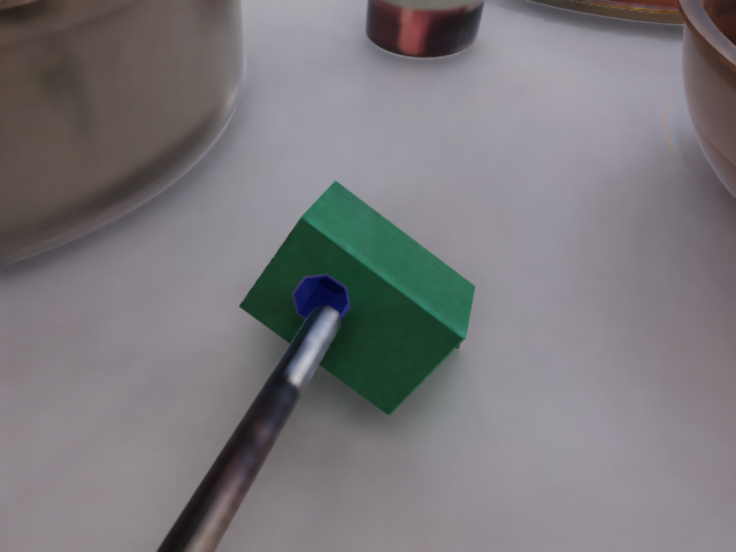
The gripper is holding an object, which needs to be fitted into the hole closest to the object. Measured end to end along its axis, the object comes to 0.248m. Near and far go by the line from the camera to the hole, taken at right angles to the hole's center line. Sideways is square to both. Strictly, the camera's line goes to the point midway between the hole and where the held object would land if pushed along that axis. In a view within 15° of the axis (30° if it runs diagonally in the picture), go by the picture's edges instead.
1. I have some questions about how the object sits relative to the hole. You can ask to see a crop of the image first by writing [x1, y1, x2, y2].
[240, 230, 380, 370]
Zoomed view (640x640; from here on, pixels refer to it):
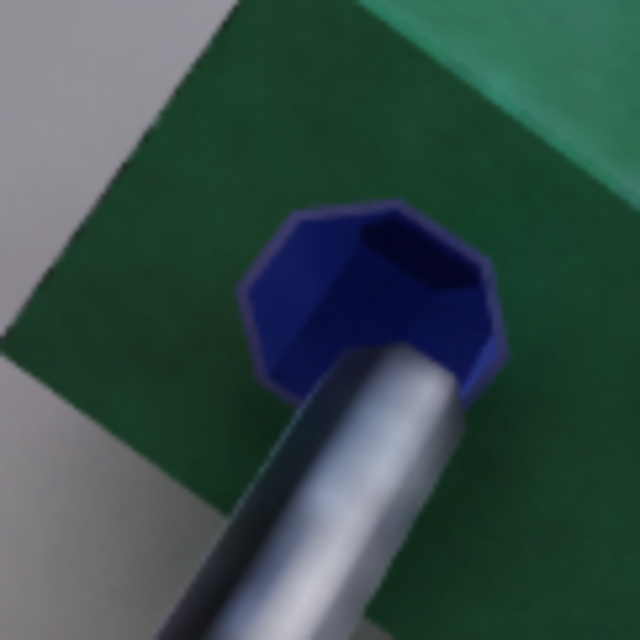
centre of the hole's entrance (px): (372, 322)
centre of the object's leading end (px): (391, 405)
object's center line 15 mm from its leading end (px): (295, 563)
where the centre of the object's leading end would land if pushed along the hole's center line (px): (398, 394)
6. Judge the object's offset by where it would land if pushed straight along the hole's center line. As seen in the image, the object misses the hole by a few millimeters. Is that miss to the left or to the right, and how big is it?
To the right, 3.0 mm
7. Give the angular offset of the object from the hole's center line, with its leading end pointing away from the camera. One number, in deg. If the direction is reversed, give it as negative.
-1
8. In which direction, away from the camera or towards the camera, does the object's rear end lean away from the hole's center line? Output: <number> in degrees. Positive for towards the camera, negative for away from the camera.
-1
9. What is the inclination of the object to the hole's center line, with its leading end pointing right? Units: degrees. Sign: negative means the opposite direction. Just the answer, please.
0
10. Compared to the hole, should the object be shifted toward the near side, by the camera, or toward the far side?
Toward the near side, 2.8 mm.
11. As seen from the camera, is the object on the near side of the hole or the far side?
far
